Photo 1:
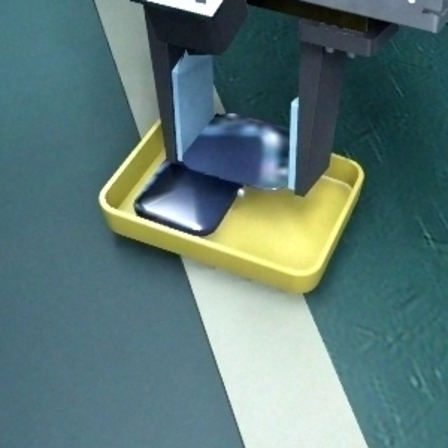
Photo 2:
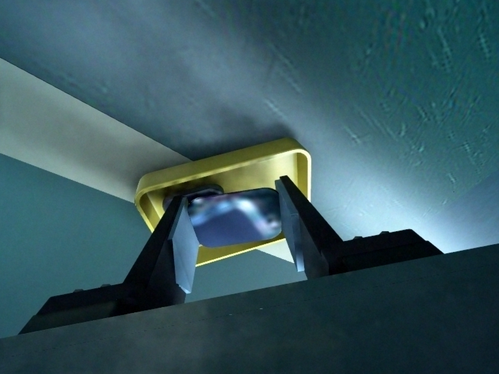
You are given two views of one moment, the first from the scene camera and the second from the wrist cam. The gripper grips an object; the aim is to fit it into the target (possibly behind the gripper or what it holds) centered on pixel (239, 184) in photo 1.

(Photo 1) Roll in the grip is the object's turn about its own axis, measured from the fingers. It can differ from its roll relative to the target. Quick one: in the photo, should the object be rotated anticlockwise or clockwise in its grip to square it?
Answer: It should be rotated anticlockwise in its grip.
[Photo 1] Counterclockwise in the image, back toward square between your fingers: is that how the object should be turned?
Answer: Yes
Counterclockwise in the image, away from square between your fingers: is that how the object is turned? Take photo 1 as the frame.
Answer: No
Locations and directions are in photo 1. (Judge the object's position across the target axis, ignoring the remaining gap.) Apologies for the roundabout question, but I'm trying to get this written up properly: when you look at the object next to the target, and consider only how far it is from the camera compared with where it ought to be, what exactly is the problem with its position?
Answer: It's too far from the camera
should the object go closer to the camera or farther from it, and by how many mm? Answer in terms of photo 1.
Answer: closer to the camera, 8.1 mm
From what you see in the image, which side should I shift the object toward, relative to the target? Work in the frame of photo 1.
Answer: The left
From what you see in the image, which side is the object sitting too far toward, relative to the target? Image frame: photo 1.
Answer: The right
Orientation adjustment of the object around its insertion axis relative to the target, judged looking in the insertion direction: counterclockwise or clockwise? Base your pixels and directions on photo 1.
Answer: counterclockwise
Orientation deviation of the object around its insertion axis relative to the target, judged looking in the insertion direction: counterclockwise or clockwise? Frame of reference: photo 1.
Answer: clockwise
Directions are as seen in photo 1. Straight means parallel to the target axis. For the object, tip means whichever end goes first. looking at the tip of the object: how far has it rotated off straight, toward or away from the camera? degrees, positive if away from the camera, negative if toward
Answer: -3.8°
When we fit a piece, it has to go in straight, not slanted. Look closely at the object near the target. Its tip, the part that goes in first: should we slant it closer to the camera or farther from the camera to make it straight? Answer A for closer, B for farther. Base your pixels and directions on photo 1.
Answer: B
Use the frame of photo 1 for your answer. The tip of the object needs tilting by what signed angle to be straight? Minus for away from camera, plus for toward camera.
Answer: -3.8°
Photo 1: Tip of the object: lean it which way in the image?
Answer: Left
